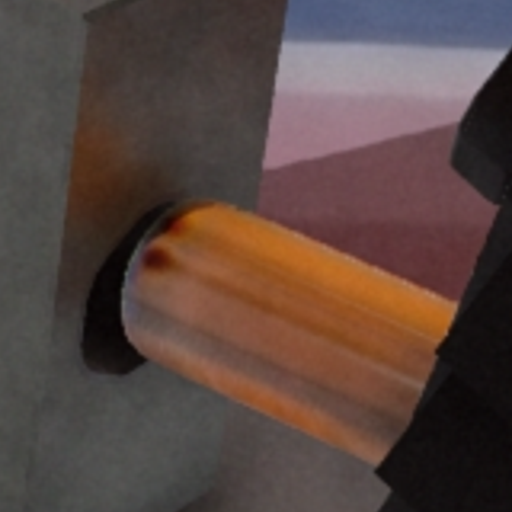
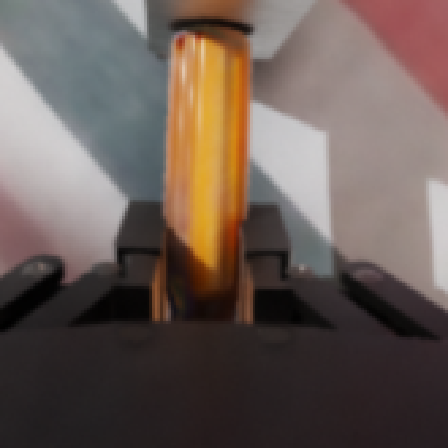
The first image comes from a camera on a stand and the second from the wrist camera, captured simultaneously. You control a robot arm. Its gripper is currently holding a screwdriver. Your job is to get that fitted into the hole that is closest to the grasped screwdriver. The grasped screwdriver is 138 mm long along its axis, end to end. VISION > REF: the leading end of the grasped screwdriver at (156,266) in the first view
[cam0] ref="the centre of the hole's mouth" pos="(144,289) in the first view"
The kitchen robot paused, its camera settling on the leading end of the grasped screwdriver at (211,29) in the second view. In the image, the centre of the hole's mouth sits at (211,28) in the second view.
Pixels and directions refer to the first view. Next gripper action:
Tilt the screwdriver's back end 3 deg toward the bottom of the picture, pivoting on its leading end. Shift the screwdriver 2.2 mm toward the bottom of the picture and 1.8 mm away from the viewer. Then push it straight in.
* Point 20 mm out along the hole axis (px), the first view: (335,392)
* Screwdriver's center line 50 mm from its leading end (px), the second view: (202,306)
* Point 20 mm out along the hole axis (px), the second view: (205,134)
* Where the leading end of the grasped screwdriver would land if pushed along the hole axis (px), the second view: (212,24)
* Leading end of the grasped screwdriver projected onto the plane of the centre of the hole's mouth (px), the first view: (147,261)
